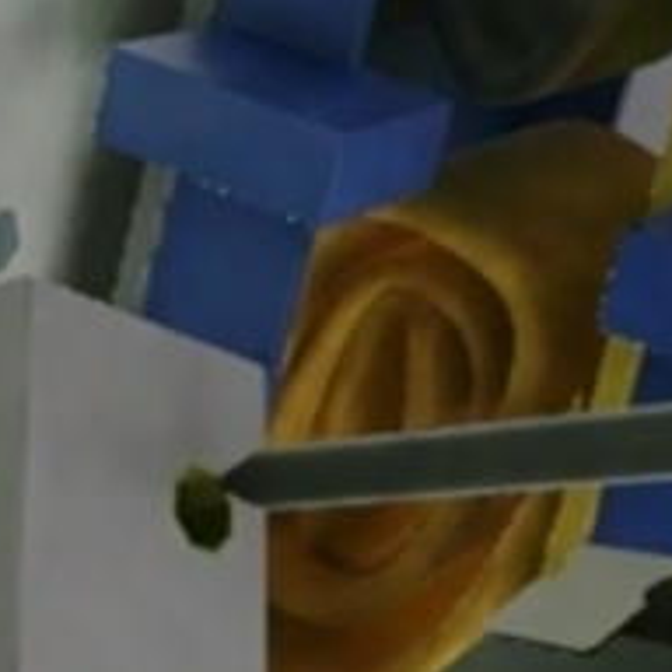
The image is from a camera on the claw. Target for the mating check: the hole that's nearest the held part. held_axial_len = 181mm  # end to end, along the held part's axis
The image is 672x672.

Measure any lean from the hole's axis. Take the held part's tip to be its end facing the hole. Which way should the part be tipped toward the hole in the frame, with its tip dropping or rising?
dropping
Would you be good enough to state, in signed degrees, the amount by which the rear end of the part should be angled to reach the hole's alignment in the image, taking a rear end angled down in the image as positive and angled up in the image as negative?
-6°
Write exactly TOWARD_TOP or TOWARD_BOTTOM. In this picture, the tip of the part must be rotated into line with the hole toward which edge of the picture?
TOWARD_BOTTOM
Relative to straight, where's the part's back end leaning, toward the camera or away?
It's leaning toward the camera.
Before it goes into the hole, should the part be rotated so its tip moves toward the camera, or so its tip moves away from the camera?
It should be rotated so its tip moves toward the camera.
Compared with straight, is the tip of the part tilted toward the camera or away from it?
The tip is tilted 16° away from the camera.
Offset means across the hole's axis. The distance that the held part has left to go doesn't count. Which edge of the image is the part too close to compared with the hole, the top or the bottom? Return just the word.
top
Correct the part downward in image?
Yes
